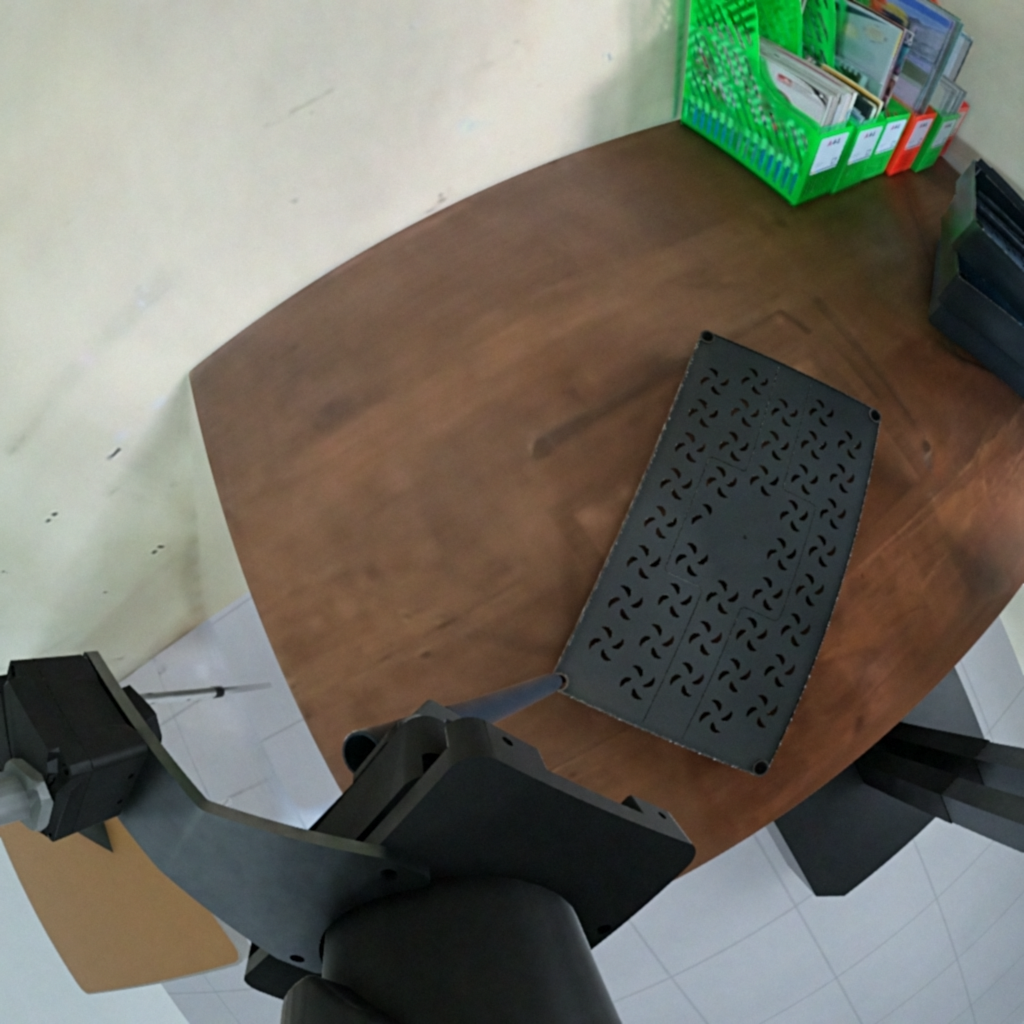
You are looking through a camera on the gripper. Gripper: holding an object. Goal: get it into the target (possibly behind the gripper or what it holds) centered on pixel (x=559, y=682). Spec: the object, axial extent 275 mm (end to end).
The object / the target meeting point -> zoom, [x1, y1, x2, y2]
[510, 640, 610, 740]
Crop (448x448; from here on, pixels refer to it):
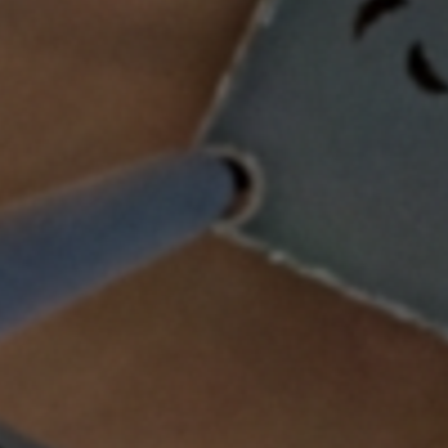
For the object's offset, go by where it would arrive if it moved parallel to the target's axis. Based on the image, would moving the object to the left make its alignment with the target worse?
Yes
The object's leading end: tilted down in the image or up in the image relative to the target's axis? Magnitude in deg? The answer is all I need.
0 degrees
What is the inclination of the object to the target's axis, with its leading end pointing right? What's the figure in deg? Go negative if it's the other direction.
9
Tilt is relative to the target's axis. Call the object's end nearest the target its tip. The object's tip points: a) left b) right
b
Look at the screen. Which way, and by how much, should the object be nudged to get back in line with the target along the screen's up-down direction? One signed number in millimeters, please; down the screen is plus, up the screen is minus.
+3.4 mm
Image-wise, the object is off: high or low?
High
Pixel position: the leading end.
[199, 185]
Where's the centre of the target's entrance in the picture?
[219, 188]
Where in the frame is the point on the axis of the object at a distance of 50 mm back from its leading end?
[134, 214]
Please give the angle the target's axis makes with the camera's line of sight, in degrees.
6 degrees
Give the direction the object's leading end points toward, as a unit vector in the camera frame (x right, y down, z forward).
[0.29, 0.23, 0.93]
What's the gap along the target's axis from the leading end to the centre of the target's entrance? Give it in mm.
Can't tell exactly when looking along the axis: roughly 18 to 63 mm. A side view would help.
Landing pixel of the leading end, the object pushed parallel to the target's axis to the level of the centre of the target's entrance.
[209, 171]
